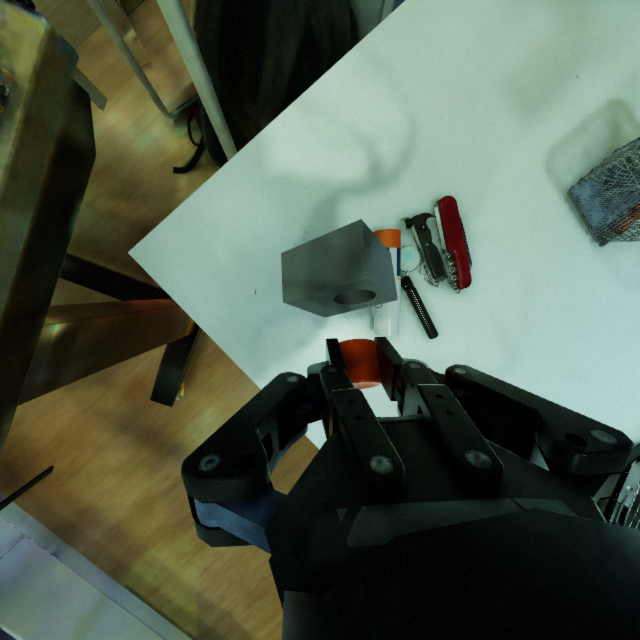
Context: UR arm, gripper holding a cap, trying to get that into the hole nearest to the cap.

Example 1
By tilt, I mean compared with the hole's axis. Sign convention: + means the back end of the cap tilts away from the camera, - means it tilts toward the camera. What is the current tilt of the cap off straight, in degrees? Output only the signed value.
-8

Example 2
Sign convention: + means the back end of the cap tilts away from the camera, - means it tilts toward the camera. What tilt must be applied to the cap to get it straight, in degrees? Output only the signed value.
+8

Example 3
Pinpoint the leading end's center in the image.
[354, 345]

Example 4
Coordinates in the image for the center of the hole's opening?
[354, 297]

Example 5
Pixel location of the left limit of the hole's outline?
[333, 300]

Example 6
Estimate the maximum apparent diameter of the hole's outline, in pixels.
43 px

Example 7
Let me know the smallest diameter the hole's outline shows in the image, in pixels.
14 px

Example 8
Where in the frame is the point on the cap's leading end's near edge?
[353, 338]

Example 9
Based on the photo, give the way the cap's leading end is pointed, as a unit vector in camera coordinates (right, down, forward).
[-0.06, -0.92, 0.40]

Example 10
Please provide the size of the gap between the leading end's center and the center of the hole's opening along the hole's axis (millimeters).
32.1 mm

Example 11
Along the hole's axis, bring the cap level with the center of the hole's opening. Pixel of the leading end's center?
[349, 298]

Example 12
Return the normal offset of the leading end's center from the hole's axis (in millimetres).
3.5 mm
